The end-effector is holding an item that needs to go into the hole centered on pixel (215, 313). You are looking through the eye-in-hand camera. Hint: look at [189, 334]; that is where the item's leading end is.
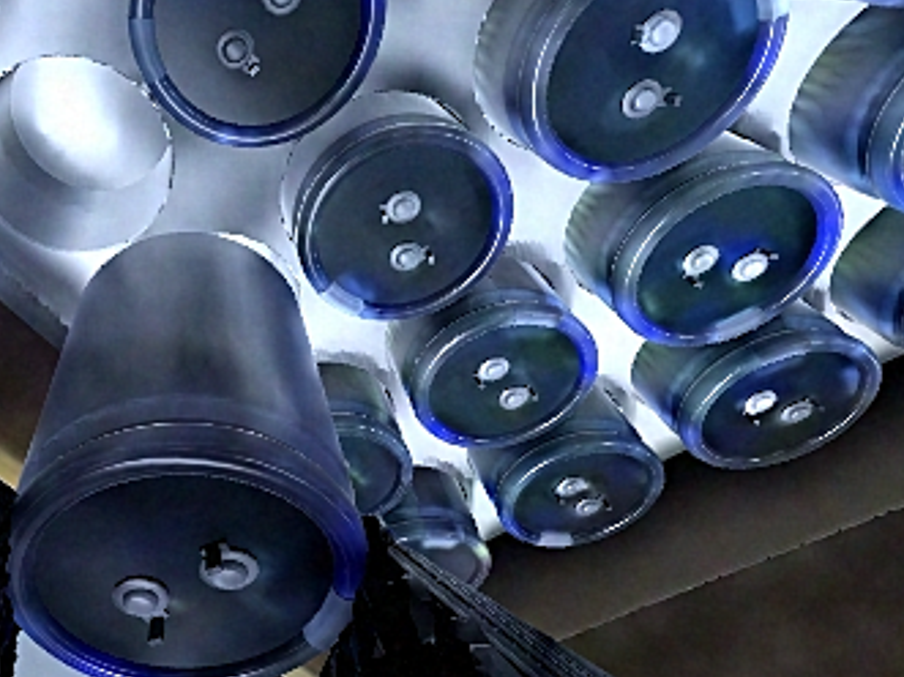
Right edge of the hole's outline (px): [302, 309]
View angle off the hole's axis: 33.3°
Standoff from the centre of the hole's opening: 33.4 mm
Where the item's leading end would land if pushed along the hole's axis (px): [188, 244]
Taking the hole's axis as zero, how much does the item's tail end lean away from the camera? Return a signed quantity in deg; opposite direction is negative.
-3.7
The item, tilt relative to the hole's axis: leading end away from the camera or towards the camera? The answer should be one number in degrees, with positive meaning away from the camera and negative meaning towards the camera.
+3.7
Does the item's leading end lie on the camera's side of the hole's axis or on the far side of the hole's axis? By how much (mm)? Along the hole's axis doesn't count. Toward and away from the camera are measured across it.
Camera's side, 17.7 mm
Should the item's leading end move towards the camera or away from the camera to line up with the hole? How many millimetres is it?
Away, 17.7 mm
